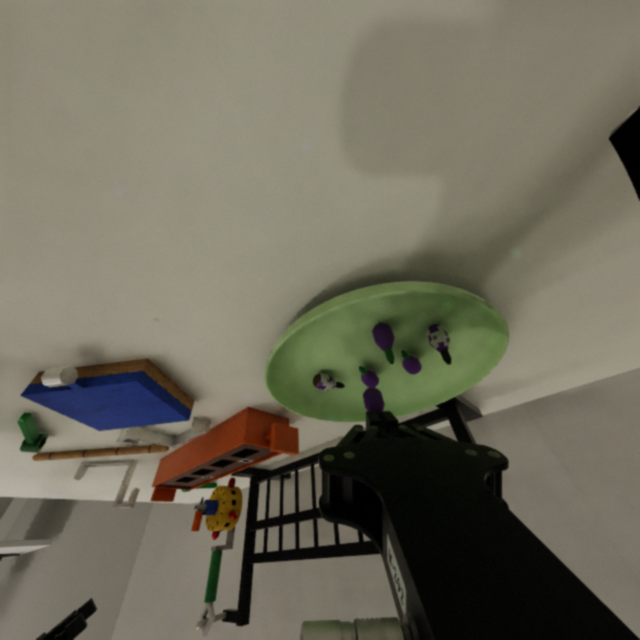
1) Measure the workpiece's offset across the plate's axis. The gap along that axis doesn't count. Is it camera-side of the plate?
Yes.

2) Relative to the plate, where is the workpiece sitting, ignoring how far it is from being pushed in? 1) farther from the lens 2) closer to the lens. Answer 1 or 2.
2

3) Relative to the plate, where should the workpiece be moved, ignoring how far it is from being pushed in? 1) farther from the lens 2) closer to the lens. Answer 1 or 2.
1

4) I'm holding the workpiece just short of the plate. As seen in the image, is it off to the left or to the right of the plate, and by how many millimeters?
To the left, 11.0 mm

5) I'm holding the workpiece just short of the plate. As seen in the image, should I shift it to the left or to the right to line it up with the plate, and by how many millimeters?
To the right, 11.0 mm

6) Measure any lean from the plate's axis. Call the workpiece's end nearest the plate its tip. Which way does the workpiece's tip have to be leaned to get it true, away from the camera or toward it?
Toward

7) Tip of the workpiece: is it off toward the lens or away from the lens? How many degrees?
Away from the lens, 7°
